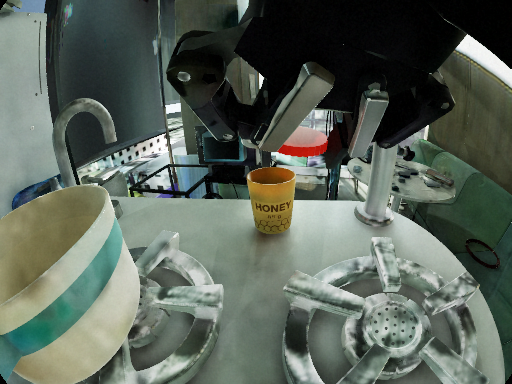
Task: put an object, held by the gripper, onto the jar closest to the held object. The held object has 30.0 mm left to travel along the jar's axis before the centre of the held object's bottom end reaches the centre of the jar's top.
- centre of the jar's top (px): [271, 174]
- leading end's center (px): [296, 143]
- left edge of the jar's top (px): [246, 174]
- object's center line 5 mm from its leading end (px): [297, 138]
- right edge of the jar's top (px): [296, 174]
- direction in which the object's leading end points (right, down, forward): [0.01, 0.81, 0.58]
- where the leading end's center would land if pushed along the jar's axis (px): [296, 177]
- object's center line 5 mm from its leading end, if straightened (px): [296, 137]
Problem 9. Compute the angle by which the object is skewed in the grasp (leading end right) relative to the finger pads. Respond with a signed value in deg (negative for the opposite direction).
+1.5
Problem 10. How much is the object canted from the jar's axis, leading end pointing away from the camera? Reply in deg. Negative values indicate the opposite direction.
+9.7
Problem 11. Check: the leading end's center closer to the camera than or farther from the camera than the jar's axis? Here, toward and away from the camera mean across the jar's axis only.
closer
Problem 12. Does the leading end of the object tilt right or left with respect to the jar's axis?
left
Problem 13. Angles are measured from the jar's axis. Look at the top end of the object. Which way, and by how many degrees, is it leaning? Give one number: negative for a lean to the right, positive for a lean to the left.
-3.6°
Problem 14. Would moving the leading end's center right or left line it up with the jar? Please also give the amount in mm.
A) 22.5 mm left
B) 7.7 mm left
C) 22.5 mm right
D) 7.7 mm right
A
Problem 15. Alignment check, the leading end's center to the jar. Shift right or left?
left
